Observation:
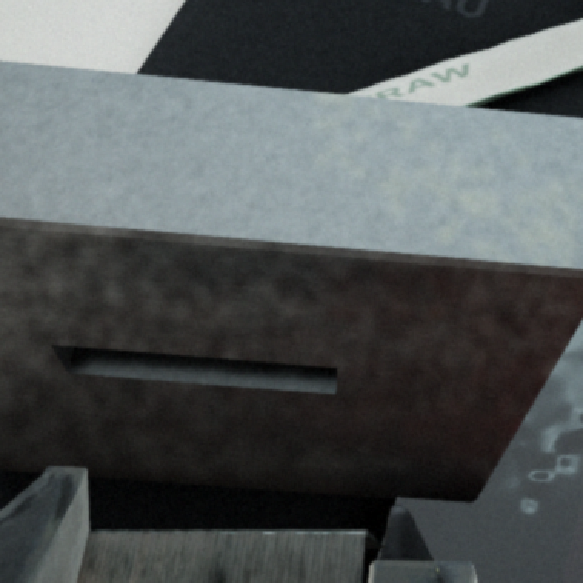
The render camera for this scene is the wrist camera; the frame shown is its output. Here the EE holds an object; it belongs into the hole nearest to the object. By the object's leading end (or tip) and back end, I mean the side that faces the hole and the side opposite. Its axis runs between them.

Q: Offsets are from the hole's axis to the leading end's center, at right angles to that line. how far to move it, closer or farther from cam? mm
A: farther, 21 mm
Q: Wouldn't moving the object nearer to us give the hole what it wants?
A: No
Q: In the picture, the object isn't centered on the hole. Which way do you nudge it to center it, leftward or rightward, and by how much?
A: Leftward, 6 mm
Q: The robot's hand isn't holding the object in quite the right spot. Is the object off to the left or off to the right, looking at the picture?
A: It's off to the right.
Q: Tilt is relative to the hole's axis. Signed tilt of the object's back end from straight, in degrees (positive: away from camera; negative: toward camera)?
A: -2°
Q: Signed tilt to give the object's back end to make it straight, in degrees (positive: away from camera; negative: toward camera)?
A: +2°
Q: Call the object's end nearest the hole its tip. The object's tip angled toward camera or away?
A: away
